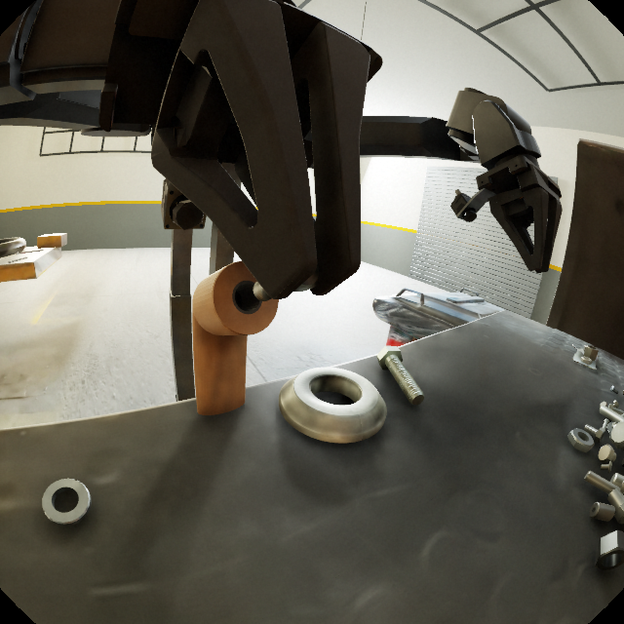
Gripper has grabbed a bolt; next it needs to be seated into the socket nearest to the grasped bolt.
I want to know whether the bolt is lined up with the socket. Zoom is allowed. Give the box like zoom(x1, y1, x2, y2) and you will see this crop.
zoom(210, 230, 310, 330)
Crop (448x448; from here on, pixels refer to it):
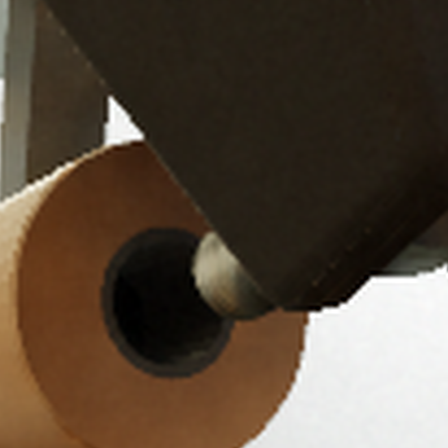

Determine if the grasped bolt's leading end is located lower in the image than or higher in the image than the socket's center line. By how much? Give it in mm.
1 mm higher

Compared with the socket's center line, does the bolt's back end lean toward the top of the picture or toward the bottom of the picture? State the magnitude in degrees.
7° up

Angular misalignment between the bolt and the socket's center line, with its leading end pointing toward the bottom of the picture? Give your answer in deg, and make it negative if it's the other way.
7

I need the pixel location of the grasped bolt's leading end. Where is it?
[231, 277]

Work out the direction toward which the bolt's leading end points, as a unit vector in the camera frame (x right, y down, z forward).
[-0.58, 0.18, 0.80]

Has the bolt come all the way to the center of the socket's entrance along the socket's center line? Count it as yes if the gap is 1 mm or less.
no

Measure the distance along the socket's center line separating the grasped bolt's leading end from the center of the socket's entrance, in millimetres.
9

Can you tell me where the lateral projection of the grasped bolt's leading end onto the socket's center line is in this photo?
[234, 285]

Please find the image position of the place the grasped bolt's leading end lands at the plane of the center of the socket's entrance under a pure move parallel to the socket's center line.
[166, 295]
